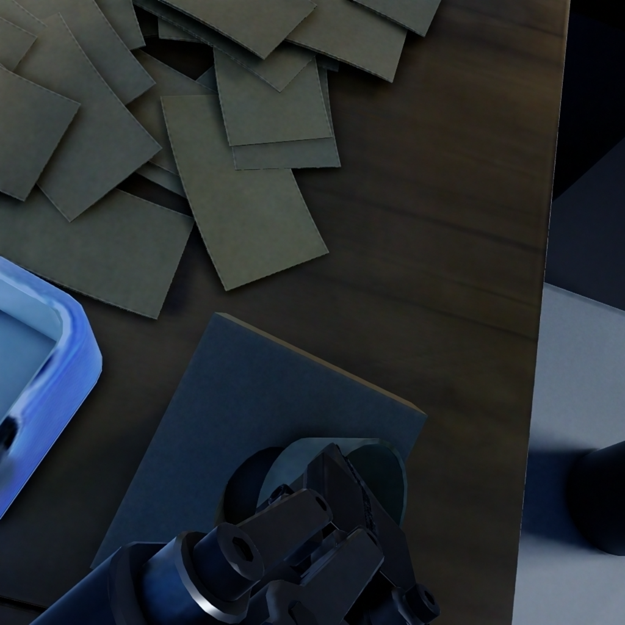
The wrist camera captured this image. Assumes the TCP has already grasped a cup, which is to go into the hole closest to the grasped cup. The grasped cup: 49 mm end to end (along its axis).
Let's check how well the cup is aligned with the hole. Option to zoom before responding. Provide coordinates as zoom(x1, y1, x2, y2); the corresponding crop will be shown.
zoom(150, 370, 400, 620)
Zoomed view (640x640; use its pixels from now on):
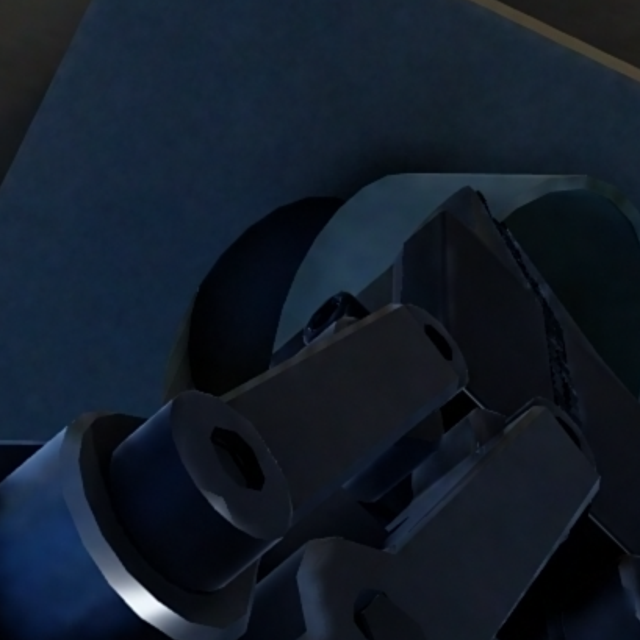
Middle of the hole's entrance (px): [276, 347]
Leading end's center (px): [364, 314]
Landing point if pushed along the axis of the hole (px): [366, 292]
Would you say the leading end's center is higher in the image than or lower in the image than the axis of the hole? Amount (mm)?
7.1 mm higher
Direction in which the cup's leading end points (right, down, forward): [-0.35, 0.09, 0.93]
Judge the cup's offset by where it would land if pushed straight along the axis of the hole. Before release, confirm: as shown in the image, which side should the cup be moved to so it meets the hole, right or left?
Left
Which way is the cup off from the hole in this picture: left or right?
right
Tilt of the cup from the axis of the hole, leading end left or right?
Left
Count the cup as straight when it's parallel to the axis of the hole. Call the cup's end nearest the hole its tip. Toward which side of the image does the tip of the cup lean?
Left
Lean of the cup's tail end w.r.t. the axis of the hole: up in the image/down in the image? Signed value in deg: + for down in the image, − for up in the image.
-4
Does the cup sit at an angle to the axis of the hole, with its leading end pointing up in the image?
No
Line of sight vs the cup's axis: 21°
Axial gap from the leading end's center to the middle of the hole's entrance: 11.3 mm
